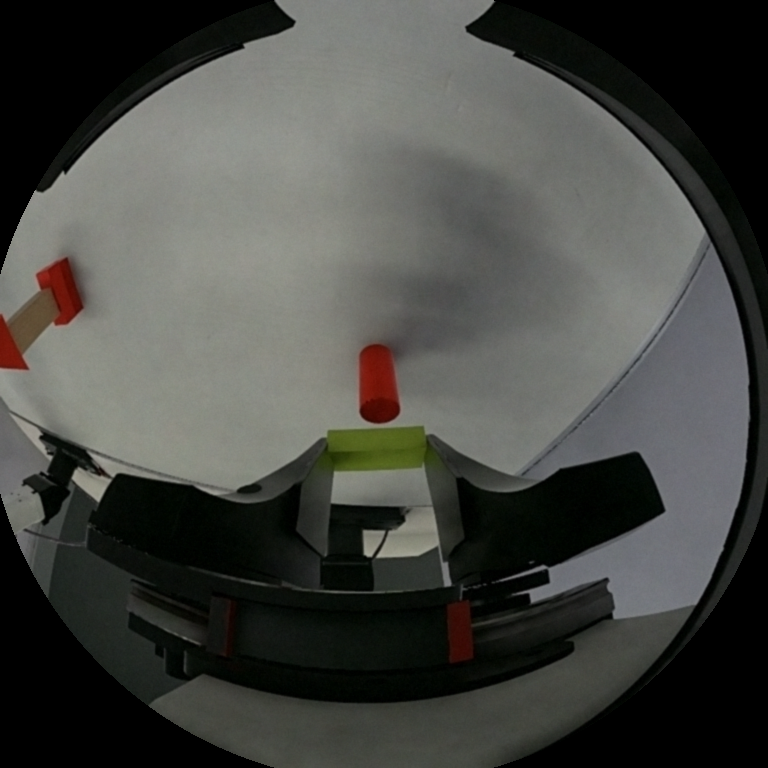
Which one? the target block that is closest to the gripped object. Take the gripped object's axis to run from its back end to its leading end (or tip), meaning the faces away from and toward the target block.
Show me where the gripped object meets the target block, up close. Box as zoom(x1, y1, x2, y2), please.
zoom(290, 350, 440, 500)
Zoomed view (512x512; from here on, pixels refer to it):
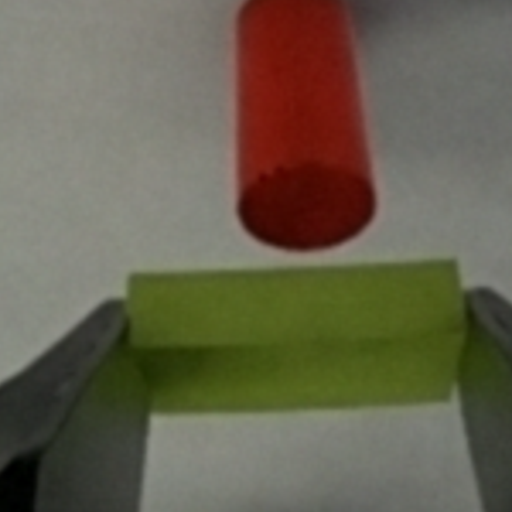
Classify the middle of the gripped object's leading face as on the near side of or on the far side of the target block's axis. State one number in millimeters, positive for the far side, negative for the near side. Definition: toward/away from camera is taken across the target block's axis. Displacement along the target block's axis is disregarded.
1.8
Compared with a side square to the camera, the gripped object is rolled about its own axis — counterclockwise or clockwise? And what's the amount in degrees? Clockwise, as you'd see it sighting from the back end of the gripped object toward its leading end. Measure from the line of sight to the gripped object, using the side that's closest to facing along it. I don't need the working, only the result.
counterclockwise, 1.0°
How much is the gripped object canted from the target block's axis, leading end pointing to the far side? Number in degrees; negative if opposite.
-4.0
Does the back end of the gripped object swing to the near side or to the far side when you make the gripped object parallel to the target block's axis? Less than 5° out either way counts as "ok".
ok
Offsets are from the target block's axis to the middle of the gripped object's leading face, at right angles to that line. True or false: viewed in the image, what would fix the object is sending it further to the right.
True
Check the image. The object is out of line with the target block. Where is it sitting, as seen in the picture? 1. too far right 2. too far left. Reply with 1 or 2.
2
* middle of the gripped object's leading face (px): (295, 307)
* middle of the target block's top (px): (307, 211)
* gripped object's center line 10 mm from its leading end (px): (297, 362)
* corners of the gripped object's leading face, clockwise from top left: (127, 271), (457, 257), (442, 335), (154, 347)
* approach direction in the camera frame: [-0.07, -0.70, 0.71]
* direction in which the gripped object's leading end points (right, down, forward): [-0.05, -0.75, 0.66]
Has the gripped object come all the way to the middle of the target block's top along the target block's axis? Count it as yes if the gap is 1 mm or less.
no
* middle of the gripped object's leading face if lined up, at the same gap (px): (314, 300)
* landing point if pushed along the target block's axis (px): (289, 218)
